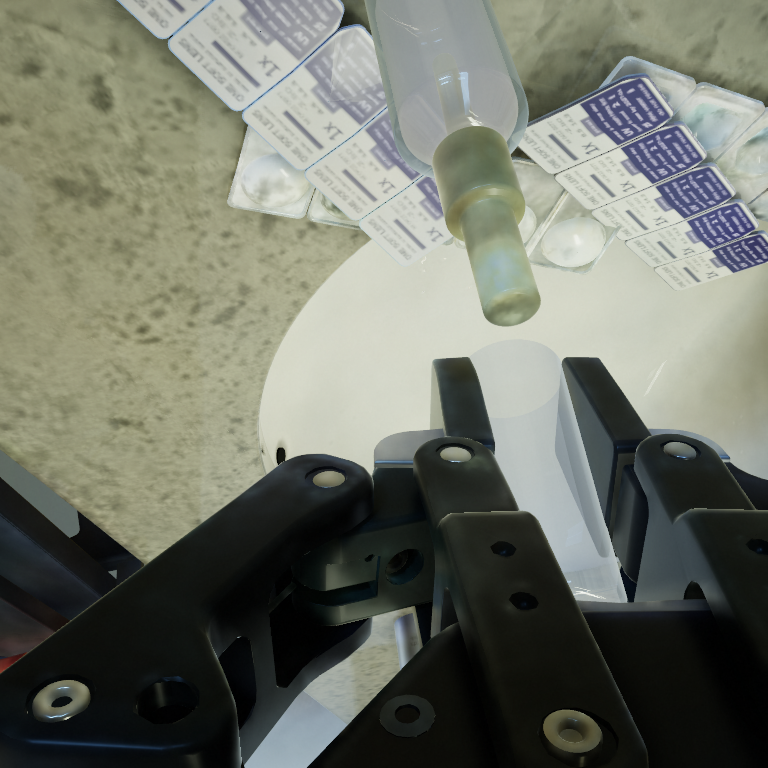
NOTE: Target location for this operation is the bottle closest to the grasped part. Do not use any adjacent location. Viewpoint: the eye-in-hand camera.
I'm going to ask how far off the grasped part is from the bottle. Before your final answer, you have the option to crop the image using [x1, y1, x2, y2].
[310, 240, 670, 600]
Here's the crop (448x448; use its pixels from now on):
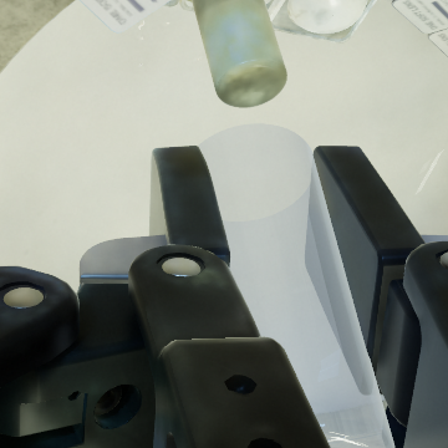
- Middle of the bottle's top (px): (252, 87)
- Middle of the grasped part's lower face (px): (247, 174)
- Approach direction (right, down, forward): [-0.12, -0.80, 0.59]
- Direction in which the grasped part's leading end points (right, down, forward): [-0.05, -0.68, 0.73]
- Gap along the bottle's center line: 16 mm
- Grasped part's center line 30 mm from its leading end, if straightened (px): (291, 342)
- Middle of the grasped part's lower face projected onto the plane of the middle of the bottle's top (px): (228, 100)
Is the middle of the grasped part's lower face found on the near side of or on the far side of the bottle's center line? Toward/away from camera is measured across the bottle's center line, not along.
Far side
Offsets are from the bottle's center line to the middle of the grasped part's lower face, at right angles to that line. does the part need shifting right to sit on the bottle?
yes
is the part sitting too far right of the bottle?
no
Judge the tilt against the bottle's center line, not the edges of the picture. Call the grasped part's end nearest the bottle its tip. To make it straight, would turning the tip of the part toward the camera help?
Yes
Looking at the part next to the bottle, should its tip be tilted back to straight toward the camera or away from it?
Its tip should be tilted back toward the camera.
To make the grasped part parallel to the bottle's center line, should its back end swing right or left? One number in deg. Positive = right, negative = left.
1
